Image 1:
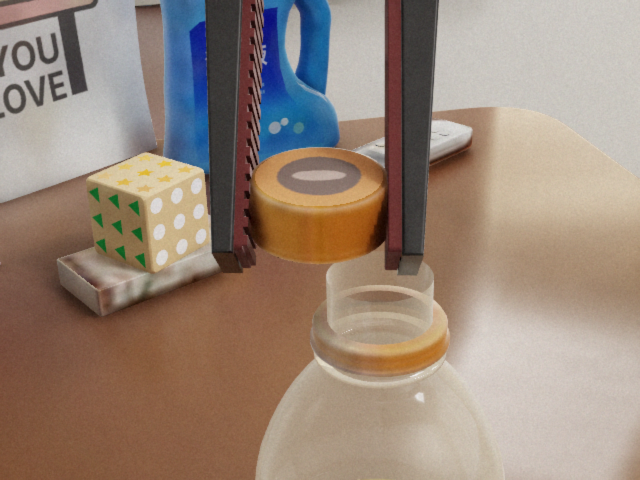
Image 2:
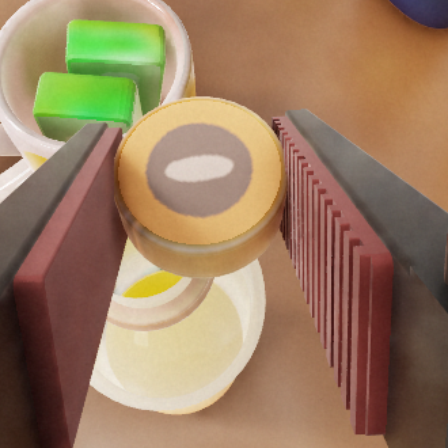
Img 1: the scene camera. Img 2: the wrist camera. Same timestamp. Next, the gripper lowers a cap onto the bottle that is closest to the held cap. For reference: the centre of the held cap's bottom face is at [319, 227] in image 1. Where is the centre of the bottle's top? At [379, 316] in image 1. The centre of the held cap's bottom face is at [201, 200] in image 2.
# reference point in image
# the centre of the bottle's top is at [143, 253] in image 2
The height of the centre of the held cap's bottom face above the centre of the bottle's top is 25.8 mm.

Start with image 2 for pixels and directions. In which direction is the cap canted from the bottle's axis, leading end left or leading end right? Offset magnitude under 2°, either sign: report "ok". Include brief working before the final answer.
Leading end at [201, 200]
10 mm back along its center line: [199, 177]
If it were straight, that would be at [201, 181]
The difference has a component of 0.5 px left
At about 5.43 px/mm, that's 0.5 / 5.43 = 0.1 mm
Its back end leans asin(0.1 / 10) = 1° that way, so its leading end points right
So: ok
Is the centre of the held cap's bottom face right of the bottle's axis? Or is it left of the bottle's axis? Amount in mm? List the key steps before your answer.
Leading end at [201, 200], bottle at [143, 253]
Gap along the axis ≈ 25.8 mm
Pushed straight on, it lands at [202, 238]
Its miss has a component of 60.8 px right
Scale that way ≈ 4.2 px/mm
Offset = 60.8 / 4.2 = 14.5 mm
So: 14.5 mm right
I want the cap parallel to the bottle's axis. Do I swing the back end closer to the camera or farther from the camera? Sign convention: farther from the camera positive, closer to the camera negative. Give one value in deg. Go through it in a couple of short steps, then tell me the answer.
If it were straight, the cap would be seen about 20° from end-on
It's seen about 25° from end-on
Its back end leans 25 - 20 = 5° farther from the camera, so its leading end points closer to the camera
So: -5
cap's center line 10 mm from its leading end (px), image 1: [319, 189]
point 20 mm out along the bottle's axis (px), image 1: [380, 243]
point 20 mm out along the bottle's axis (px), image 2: [133, 227]
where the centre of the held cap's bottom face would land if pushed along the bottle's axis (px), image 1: [322, 322]
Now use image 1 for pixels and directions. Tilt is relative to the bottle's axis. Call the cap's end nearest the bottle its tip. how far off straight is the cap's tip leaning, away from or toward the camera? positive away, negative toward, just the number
+5°
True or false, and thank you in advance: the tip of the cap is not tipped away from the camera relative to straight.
False
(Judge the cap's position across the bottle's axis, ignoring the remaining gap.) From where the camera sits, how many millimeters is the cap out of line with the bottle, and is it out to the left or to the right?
14.2 mm, to the left
